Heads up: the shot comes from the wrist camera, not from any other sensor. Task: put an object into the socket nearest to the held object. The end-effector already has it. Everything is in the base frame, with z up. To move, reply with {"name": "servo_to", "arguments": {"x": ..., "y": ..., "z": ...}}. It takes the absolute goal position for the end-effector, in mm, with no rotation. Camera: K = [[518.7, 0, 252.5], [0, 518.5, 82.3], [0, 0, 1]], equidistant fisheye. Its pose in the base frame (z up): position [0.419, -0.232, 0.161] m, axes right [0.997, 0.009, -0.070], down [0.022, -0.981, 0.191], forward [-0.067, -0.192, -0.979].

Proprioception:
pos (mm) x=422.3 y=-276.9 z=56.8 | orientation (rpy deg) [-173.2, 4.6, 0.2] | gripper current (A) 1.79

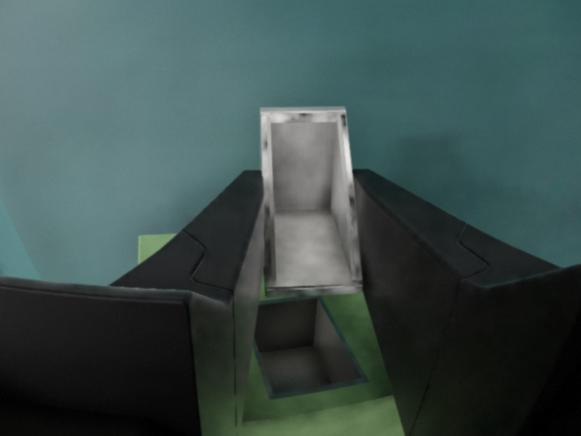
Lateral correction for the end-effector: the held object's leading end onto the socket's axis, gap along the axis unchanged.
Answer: {"name": "servo_to", "arguments": {"x": 421.8, "y": -276.9, "z": 59.0}}
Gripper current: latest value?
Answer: 1.79 A
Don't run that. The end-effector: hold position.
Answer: {"name": "servo_to", "arguments": {"x": 422.3, "y": -276.9, "z": 56.8}}
